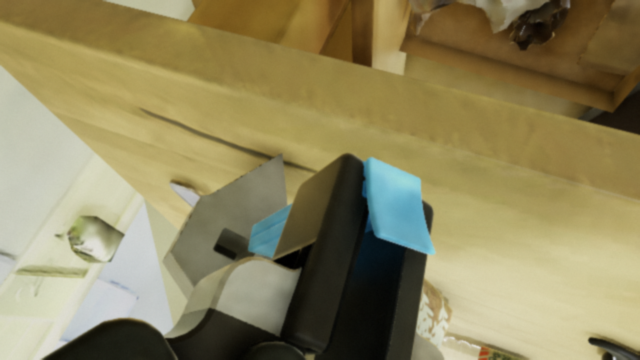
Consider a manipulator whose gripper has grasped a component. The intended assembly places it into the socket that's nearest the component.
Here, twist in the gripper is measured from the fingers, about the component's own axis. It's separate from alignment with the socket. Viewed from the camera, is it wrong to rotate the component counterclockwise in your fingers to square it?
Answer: Yes

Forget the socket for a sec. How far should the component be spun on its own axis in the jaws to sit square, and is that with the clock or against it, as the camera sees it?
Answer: 11 degrees with the clock

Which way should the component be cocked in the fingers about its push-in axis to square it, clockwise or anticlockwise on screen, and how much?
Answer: clockwise, 11°

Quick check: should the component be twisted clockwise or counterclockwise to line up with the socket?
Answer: clockwise

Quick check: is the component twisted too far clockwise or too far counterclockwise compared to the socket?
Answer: counterclockwise

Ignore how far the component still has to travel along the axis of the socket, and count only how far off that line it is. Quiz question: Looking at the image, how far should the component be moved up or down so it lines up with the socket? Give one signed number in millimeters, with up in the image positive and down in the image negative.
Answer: +1 mm

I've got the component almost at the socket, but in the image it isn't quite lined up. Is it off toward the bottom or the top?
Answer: bottom

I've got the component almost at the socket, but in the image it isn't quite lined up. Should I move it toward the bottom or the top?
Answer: top

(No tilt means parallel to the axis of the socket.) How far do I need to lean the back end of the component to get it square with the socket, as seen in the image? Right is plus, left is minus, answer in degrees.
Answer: -9°

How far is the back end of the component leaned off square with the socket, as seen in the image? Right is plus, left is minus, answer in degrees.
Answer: 9°

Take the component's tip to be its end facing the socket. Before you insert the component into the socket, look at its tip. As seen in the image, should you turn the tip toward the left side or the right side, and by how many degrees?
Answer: The right side, 9 degrees

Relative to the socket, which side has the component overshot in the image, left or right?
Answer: Right

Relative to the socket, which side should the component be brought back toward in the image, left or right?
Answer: Left

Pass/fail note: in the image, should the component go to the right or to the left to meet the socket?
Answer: To the left

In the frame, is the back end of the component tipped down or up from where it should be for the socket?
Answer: up

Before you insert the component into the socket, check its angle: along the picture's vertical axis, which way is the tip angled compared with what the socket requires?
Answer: Down
